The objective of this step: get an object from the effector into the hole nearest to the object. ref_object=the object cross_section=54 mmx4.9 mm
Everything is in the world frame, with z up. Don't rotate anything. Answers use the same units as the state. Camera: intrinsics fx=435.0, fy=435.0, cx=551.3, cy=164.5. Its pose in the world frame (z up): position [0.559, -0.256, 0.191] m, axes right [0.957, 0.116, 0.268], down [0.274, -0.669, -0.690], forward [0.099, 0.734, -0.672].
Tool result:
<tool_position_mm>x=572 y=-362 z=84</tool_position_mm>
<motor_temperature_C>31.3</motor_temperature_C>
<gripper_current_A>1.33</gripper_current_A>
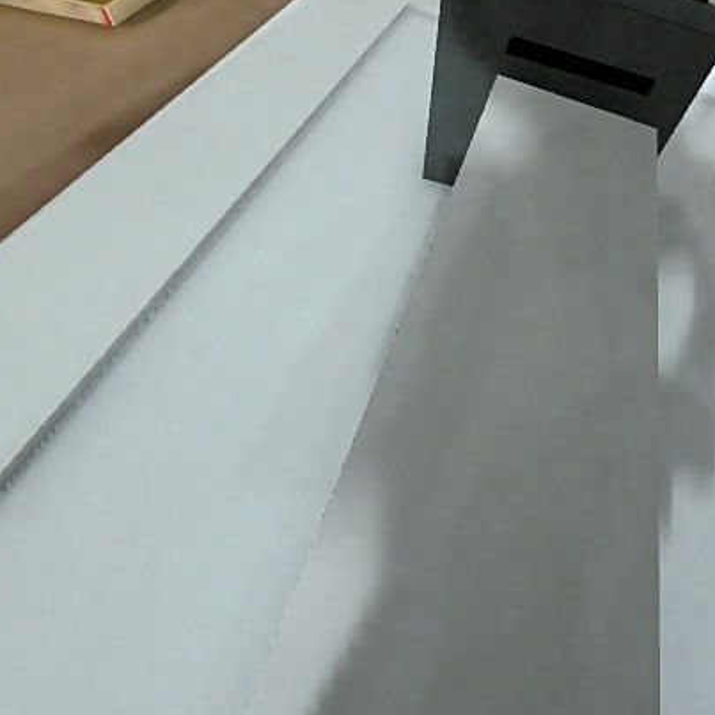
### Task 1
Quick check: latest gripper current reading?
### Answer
1.33 A
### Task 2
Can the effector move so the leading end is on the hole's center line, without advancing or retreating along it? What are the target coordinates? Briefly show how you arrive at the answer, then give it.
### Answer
Now at x=572 y=-362 z=84
Move by x=0 y=0 z=-1
x: 572 + 0 = 572
y: -362 + 0 = -362
z: 84 - 1 = 83
Answer: x=572 y=-362 z=83
